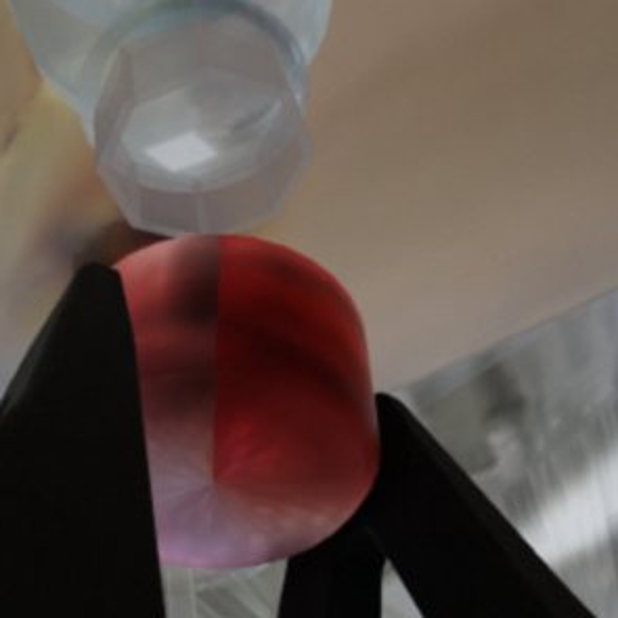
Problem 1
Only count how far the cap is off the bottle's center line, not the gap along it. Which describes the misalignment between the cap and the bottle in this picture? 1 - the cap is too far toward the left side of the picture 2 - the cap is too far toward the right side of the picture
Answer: 1

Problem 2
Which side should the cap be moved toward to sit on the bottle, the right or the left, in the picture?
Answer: right

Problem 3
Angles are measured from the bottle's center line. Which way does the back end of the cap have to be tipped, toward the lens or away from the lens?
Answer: Away from the lens

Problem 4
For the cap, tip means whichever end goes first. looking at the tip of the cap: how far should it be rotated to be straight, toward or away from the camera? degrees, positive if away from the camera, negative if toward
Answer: -5°

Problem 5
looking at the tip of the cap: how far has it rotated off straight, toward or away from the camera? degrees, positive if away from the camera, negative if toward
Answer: +5°

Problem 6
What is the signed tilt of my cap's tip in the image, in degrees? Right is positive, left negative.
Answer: 7°

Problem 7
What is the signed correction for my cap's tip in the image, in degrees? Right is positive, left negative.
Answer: -7°

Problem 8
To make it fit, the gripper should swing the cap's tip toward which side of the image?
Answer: Left

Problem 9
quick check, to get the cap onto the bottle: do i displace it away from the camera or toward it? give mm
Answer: toward the camera, 5.7 mm

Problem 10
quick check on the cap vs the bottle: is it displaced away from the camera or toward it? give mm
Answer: away from the camera, 5.7 mm
